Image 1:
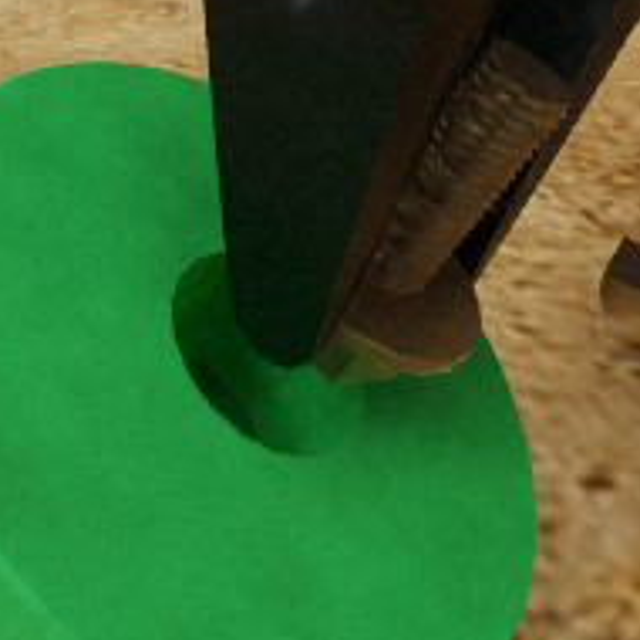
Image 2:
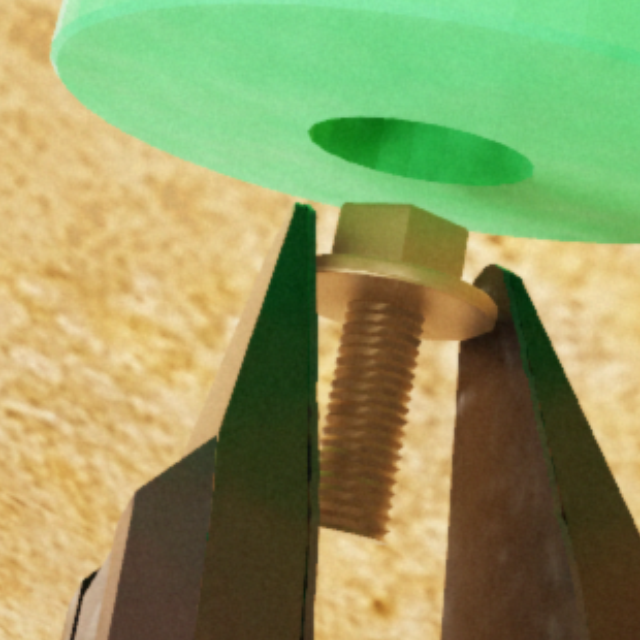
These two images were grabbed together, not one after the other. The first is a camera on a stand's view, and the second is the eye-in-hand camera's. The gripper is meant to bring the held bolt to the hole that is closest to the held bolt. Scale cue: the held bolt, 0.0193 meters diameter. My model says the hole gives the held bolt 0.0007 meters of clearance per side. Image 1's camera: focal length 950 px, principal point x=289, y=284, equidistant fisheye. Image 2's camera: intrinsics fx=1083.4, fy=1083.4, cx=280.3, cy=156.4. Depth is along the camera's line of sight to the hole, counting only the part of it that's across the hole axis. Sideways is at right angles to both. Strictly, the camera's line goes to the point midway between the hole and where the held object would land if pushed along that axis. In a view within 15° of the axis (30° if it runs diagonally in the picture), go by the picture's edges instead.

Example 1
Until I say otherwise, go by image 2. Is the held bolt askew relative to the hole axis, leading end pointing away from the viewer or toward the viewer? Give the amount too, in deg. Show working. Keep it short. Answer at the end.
If it were straight, the held bolt would be seen about 79° from end-on
It's seen about 71° from end-on
Its back end leans 79 - 71 = 8° toward the viewer, so its leading end points away from the viewer
Answer: Away, 8 degrees
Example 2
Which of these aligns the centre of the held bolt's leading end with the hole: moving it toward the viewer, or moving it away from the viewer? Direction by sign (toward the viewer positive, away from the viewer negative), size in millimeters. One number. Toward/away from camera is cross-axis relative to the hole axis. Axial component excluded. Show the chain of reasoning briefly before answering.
Image 2: leading end at x=401, y=225, hole at x=419, y=153
Image 1: leading end at x=331, y=327, hole at x=273, y=350
Let g be the gap along the axis, d the offset away from image 2's camera, and s the offset to the right in image 2
s ≈ -0.5 mm
In image 2 it looks 6.8 mm out along the axis: 0.97 g + 0.25 d = 6.8
In image 1 it looks 1.7 mm across the axis (down is positive): 1.0 d - 0.08 s = 1.7
Solving: g = 6.6 mm, d = 1.7 mm
Answer: 1.7
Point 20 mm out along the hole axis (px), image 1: x=428, y=214
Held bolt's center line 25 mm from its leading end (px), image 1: x=511, y=99
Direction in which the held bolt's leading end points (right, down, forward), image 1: [-0.48, 0.65, 0.59]
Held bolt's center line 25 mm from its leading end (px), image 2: x=350, y=503
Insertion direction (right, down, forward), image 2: [0.20, -0.95, 0.22]
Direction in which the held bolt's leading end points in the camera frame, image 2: [0.21, -0.90, 0.37]
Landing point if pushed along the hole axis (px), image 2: x=413, y=157
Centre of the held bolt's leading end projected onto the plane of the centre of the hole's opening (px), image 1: x=284, y=366
